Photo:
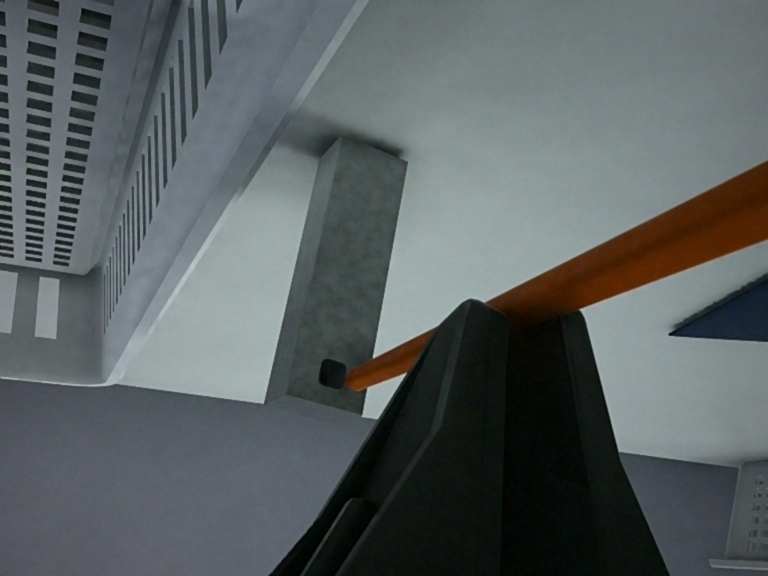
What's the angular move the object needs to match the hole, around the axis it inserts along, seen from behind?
14 degrees counterclockwise
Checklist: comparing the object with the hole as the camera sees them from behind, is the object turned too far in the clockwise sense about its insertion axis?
Yes
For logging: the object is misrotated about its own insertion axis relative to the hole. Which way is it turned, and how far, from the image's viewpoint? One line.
clockwise 14 degrees
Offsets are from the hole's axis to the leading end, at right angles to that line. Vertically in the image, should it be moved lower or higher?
Higher
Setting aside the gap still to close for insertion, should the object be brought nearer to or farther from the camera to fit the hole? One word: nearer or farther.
nearer
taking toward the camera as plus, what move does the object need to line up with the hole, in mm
+2.0 mm
